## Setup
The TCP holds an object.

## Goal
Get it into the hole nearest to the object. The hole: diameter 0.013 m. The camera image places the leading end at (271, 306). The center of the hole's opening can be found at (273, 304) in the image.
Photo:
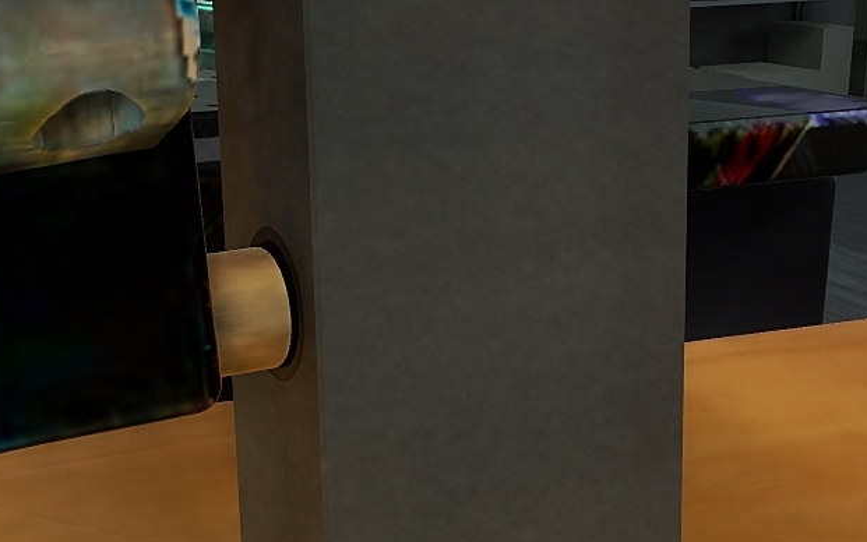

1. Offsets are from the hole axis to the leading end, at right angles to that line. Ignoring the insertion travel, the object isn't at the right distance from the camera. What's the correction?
Move it farther from the camera.

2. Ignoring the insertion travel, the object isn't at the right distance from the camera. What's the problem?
It's too close to the camera.

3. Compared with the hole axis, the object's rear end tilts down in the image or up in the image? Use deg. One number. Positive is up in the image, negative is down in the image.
-1

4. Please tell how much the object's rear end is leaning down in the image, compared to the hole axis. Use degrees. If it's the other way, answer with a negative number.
1
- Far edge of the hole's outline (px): (252, 307)
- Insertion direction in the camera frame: [0.92, -0.12, 0.38]
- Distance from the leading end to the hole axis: 6 mm
